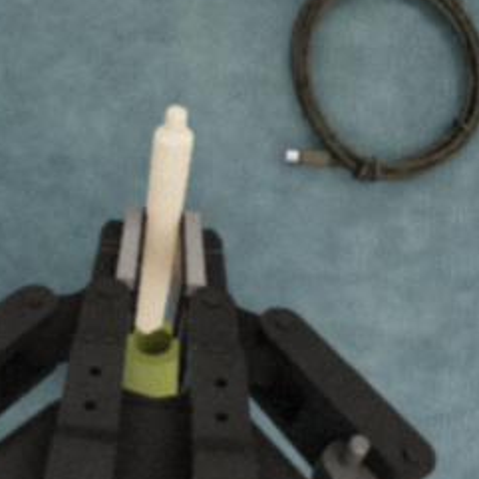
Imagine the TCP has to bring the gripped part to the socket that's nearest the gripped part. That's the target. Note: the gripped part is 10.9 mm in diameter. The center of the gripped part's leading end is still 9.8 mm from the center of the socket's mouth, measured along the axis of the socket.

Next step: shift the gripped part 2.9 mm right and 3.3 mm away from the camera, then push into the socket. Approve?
No. Swing the gripped part's back end 4° left and 7° away from the camera, pivoting on its leading end. Then make that move, and push it straight in.
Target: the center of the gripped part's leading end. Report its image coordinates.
[146, 330]
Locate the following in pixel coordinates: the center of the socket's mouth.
[153, 341]
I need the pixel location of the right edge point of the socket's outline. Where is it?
[172, 341]
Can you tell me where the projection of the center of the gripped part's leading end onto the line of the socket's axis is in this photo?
[154, 324]
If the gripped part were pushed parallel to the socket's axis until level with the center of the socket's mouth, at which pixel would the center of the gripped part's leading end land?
[145, 347]
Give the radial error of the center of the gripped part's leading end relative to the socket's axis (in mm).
4.4
